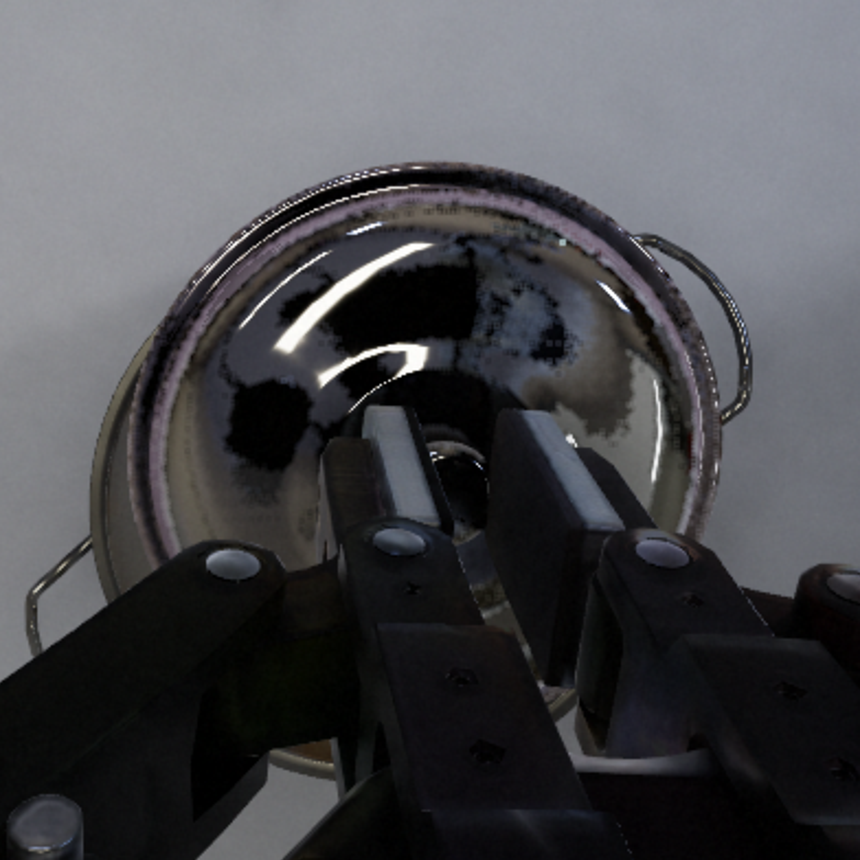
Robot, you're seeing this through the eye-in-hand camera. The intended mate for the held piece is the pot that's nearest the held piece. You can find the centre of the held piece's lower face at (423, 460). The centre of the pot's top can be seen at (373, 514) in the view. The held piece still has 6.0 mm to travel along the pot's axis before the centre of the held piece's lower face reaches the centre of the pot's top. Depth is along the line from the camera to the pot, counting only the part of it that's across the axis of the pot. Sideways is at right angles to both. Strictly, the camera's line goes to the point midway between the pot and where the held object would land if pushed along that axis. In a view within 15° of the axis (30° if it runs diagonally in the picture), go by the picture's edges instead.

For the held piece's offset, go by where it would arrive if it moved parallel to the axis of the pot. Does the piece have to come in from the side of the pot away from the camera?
No

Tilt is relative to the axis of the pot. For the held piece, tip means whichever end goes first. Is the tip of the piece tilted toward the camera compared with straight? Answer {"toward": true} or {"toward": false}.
{"toward": true}

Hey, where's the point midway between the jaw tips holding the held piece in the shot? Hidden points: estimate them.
(445, 469)

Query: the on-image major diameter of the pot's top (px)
577 px

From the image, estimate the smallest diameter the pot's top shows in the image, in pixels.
551 px

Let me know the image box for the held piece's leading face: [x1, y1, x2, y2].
[128, 161, 721, 729]

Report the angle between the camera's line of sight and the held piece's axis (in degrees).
20°

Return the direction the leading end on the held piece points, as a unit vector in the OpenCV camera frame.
[0.01, -0.20, 0.98]

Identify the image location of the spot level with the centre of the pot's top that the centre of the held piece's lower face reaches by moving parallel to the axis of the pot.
(418, 452)
